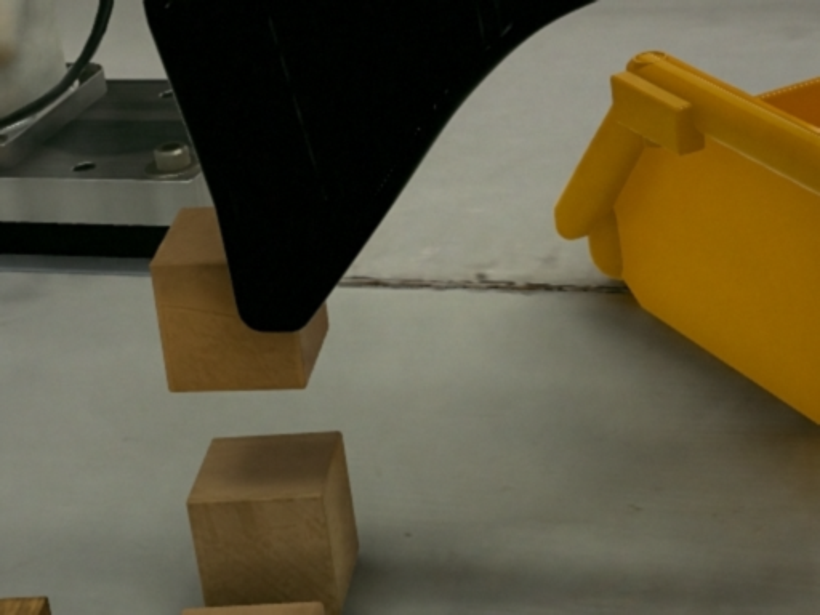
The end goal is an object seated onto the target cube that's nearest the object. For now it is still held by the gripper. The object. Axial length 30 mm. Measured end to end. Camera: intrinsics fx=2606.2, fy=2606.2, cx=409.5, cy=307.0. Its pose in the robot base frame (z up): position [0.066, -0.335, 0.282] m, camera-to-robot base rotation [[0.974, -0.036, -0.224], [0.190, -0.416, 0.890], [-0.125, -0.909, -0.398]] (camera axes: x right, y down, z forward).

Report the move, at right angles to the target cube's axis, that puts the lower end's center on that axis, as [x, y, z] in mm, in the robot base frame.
[0.5, -3.4, 0.0]
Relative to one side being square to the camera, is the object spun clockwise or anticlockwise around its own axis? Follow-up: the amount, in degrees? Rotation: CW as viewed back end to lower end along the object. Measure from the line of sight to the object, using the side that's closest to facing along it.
15° clockwise
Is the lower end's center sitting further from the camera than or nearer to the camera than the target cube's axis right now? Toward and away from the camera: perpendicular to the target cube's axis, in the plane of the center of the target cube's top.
Further
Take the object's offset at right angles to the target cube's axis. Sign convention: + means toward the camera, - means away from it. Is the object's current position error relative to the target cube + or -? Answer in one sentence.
The error is -.
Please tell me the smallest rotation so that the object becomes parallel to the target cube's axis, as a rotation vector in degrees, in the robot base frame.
[-1, -2, 0]
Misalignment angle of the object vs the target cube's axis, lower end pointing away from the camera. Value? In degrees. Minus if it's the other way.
+1
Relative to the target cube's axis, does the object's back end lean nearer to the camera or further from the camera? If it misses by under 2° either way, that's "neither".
neither
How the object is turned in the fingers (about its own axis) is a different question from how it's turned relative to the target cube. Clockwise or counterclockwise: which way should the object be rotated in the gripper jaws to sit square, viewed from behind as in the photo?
Clockwise
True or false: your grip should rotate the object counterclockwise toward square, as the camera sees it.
False
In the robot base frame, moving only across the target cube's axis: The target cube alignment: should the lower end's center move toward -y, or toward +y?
-y
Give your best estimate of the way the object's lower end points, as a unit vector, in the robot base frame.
[-0.03, 0.02, -1.00]
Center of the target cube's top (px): (265, 464)
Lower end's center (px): (250, 360)
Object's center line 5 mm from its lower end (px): (247, 339)
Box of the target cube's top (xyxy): [183, 428, 343, 501]
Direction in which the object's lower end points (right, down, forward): [0.10, 0.90, 0.42]
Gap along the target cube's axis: 23.2 mm
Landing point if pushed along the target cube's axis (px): (266, 456)
